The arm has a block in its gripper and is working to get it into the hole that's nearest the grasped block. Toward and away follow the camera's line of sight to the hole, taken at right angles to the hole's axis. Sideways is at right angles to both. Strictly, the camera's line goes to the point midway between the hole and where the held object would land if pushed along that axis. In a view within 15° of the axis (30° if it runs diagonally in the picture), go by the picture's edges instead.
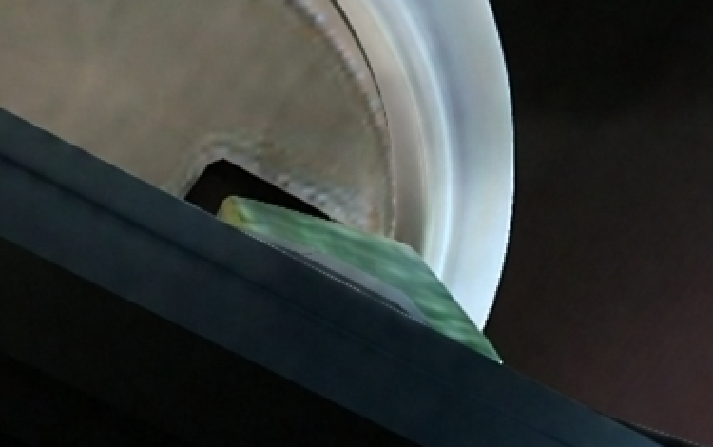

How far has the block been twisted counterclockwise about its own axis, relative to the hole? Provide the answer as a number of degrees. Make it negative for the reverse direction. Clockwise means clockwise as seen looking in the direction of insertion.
+13

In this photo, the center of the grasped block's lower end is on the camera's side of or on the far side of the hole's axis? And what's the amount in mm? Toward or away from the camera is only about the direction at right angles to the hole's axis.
camera's side, 7 mm

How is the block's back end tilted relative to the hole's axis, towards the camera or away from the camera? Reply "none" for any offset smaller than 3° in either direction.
towards

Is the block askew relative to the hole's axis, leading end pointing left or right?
right
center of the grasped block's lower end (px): x=279, y=309
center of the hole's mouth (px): x=232, y=292
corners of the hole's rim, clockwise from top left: x=215, y=153, x=379, y=238, x=246, y=411, x=72, y=350
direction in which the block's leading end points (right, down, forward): [-0.25, -0.35, 0.90]
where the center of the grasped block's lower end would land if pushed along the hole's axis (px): x=240, y=247
